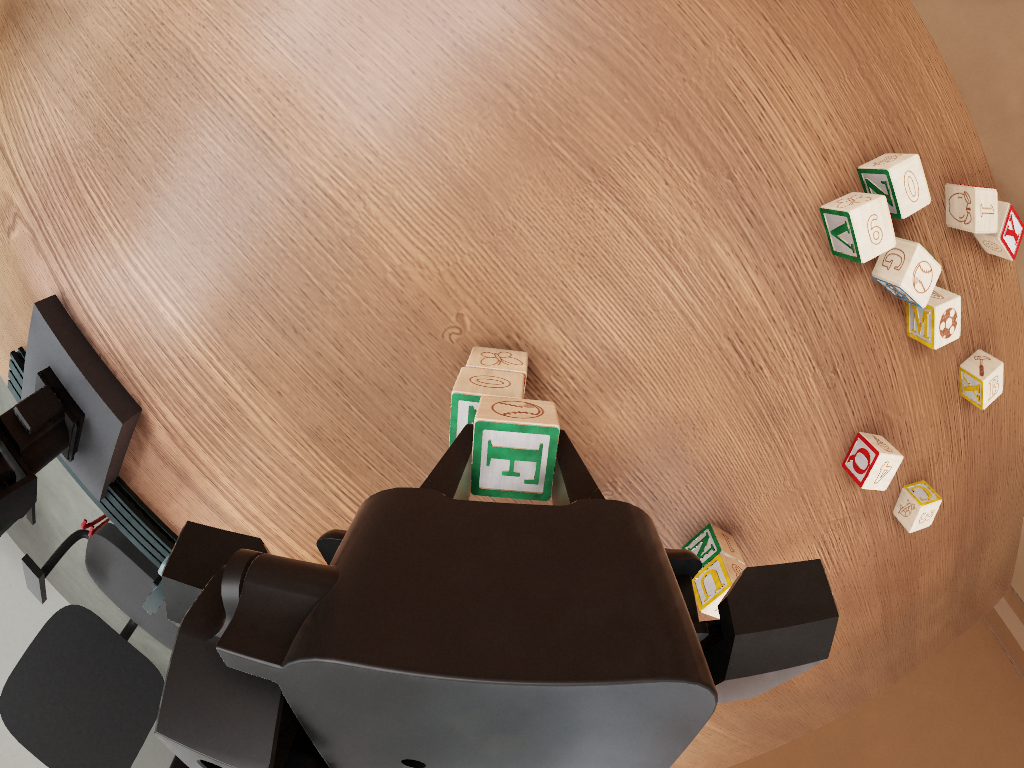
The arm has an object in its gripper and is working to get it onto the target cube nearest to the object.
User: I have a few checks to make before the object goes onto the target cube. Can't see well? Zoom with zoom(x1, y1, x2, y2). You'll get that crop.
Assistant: zoom(400, 330, 610, 540)
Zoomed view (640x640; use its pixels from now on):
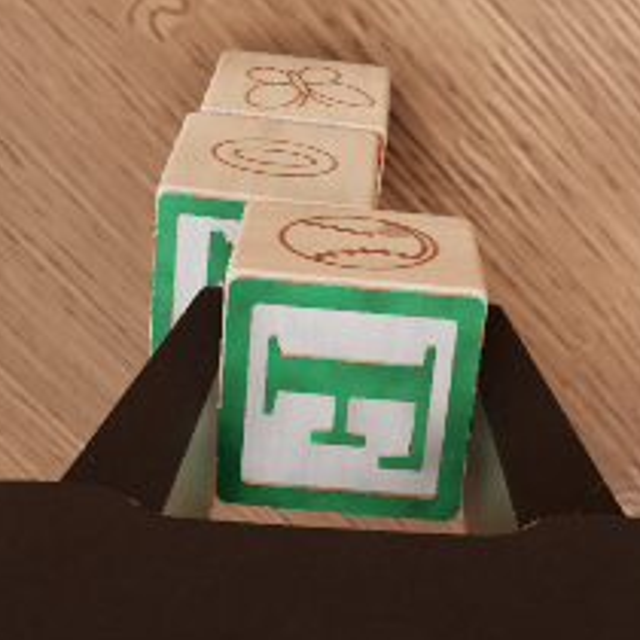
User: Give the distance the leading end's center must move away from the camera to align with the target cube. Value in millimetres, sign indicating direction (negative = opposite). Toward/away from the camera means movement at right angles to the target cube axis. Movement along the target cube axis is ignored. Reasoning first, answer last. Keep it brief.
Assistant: Leading end at [350, 309], target cube at [255, 297]
Gap along the axis ≈ 4.5 mm
Pushed straight on, it lands at [351, 293]
Its miss has a component of 19.1 px nearer to the camera
Scale that way ≈ 6.28 px/mm
Offset = 19.1 / 6.28 = 3.0 mm
So: 3.0
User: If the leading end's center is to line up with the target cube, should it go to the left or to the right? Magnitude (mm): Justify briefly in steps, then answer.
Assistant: Leading end at [350, 309], target cube at [255, 297]
Gap along the axis ≈ 4.5 mm
Pushed straight on, it lands at [351, 293]
Its miss has a component of 94.5 px to the right
Scale that way ≈ 7.27 px/mm
Offset = 94.5 / 7.27 = 13.0 mm
So: 13.0 mm left
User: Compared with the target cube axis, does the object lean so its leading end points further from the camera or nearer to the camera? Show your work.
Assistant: If it were straight, the object would be seen about 31° from end-on
It's seen about 22° from end-on
Its back end leans 31 - 22 = 9° nearer to the camera, so its leading end points further from the camera
So: further
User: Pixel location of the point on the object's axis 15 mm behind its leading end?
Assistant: [348, 354]
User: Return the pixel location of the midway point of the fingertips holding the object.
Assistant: [335, 322]
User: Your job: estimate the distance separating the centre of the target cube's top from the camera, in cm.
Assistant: 18.9 cm
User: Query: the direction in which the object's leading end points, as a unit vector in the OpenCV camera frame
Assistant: [0.02, -0.27, 0.96]
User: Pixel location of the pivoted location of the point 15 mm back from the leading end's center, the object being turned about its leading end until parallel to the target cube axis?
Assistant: [344, 370]
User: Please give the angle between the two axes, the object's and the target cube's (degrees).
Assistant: 9
